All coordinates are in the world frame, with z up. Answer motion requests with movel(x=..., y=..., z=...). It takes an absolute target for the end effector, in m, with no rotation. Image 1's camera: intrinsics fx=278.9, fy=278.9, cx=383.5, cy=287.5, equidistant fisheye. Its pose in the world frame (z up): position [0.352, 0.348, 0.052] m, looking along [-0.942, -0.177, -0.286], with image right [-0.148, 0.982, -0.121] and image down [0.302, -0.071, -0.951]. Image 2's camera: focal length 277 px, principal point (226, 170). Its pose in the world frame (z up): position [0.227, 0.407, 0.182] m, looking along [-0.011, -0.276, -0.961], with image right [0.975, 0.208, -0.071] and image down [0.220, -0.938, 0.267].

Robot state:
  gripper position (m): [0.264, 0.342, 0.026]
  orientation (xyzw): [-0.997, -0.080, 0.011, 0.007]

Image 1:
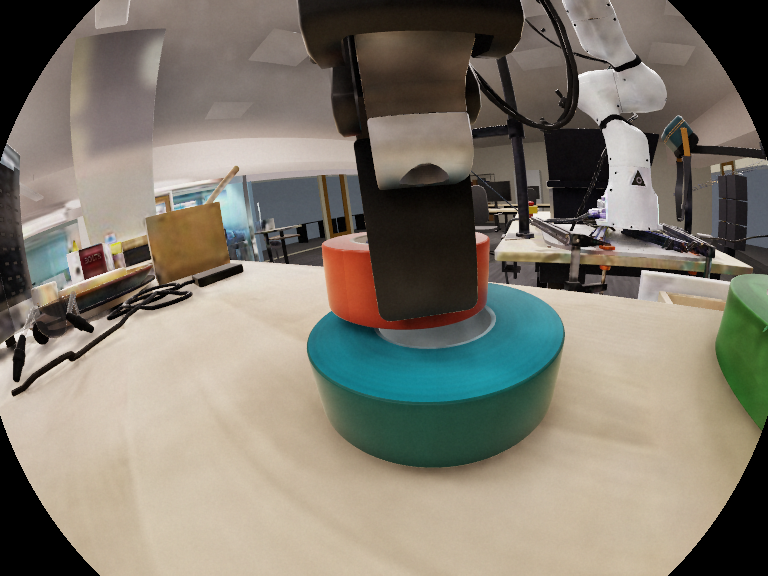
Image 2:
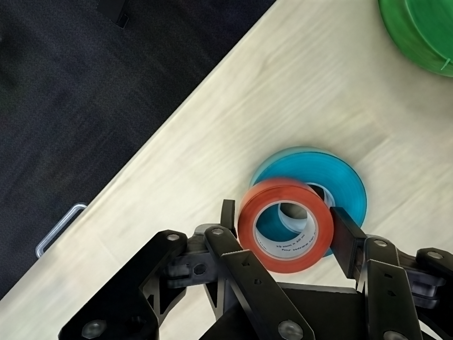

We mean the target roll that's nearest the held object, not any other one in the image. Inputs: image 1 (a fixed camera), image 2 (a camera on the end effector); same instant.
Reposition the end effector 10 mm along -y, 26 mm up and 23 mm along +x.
movel(x=0.287, y=0.332, z=0.052)
